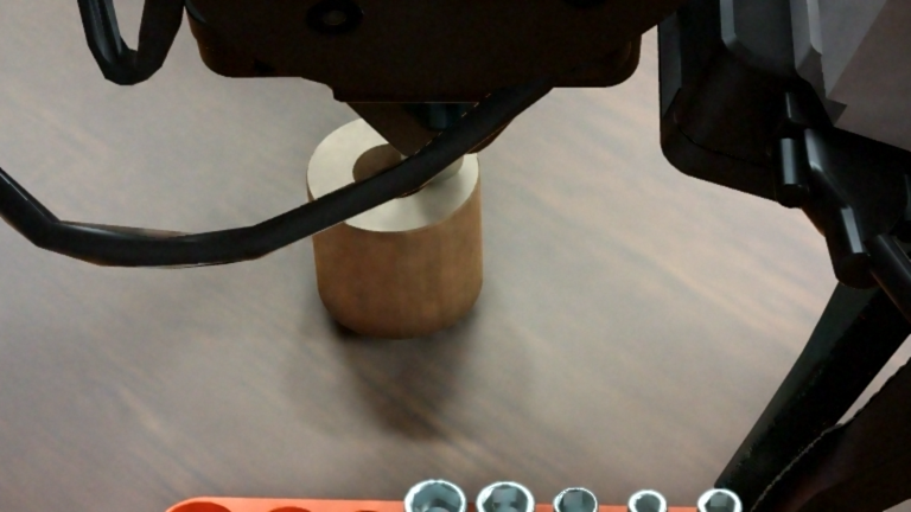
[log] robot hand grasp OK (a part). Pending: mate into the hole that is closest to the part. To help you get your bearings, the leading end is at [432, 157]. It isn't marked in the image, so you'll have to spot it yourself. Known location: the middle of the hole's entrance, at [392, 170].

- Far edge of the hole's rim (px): [391, 142]
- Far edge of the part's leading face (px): [431, 130]
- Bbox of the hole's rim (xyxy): [352, 143, 433, 198]
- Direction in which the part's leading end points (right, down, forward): [-0.09, 0.51, 0.86]
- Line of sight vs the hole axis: 46 degrees
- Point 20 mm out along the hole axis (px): [387, 95]
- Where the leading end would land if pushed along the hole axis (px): [432, 169]
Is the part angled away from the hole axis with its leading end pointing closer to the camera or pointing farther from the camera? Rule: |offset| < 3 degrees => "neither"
Farther
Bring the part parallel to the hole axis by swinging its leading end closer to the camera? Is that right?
Yes
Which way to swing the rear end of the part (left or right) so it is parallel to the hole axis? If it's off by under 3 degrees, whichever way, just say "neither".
Left
